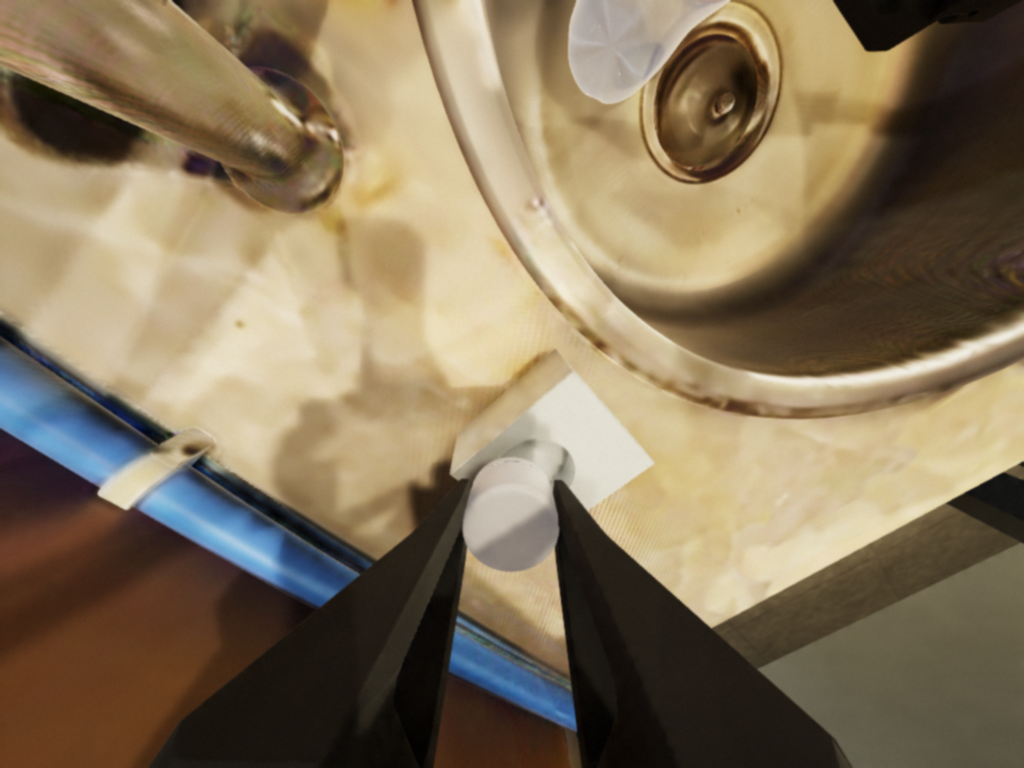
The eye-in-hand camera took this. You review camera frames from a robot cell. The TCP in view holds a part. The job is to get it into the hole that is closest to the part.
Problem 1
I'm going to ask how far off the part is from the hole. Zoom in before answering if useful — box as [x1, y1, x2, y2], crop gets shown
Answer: [410, 310, 650, 550]
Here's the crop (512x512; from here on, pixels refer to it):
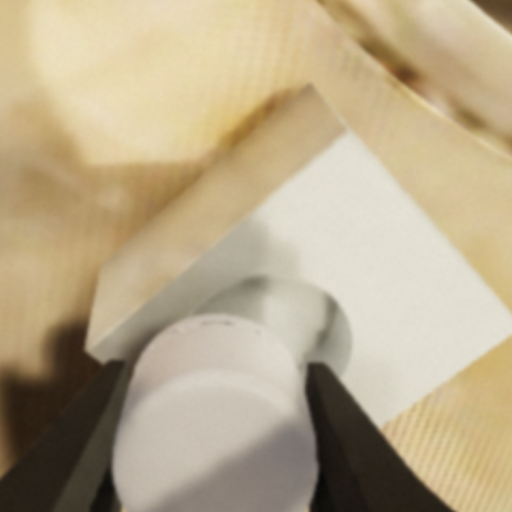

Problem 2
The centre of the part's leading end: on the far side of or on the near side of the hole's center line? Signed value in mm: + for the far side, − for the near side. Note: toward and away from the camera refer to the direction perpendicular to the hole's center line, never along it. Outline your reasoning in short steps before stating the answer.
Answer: Leading end at (216,393), hole at (264,351)
Gap along the axis ≈ 11.9 mm
Pushed straight in, it lands at (212,350)
Its miss has a component of 8.5 px to the near side
Scale that way ≈ 4.11 px/mm
Offset = 8.5 / 4.11 = 2.1 mm
So: -2.1

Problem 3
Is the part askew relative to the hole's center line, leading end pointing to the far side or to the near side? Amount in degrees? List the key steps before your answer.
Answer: Leading end at (216,393)
20 mm back along its center line: (215,465)
If it were straight, that would be at (224,487)
The difference has a component of 20.9 px to the near side
At about 4.96 px/mm, that's 20.9 / 4.96 = 4.2 mm
Its back end leans asin(4.2 / 20) = 12° that way, so its leading end points to the far side
So: far side, 12°
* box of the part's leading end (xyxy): [131, 313, 300, 469]
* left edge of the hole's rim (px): (176,364)
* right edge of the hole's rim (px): (352,337)
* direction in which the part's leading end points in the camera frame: [0.01, -0.17, 0.99]
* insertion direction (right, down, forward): [-0.07, -0.37, 0.93]
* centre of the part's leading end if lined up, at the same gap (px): (273,393)
